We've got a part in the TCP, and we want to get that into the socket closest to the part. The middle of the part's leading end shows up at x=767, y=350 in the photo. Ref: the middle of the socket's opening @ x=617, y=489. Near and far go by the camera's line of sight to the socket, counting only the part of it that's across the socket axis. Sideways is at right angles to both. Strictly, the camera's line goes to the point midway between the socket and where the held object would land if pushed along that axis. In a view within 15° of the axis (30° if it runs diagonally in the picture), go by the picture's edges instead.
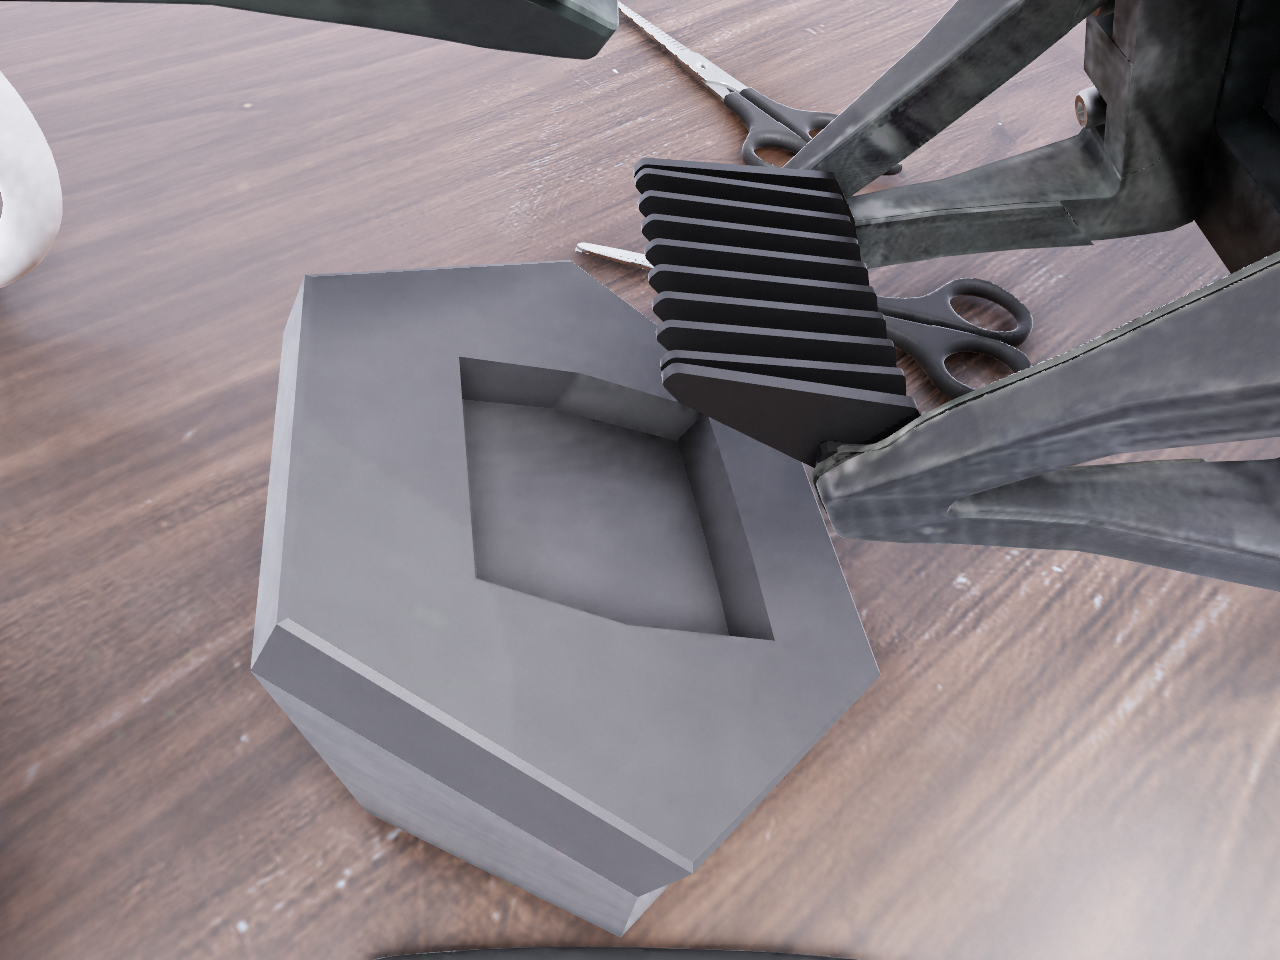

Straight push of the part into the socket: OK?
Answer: No. Swing the part's tail end 9° left, pivoting on its leading end. Roll it 3° counterclockwise, as seen from its tail end. Move the part 2 mm left and 4 mm closer to the camera. Then slide it straight in.
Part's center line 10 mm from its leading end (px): x=818, y=312
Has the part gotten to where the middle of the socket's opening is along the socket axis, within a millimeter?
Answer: No
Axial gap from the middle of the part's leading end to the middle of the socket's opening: 37 mm
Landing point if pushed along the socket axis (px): x=637, y=485
